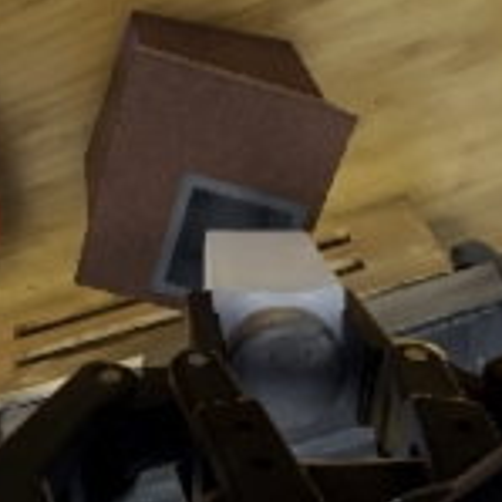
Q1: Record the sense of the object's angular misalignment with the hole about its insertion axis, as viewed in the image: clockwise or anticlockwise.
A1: anticlockwise

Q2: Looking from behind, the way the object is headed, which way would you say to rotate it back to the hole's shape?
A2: Clockwise.

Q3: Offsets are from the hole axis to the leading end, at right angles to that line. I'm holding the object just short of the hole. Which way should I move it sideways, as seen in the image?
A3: Left.

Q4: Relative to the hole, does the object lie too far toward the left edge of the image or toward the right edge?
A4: It lies too far toward the right edge.

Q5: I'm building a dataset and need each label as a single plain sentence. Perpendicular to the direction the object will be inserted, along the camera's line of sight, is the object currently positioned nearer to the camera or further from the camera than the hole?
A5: It is positioned further from the camera.

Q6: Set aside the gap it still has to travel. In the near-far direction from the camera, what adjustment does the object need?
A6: Move it nearer the camera.
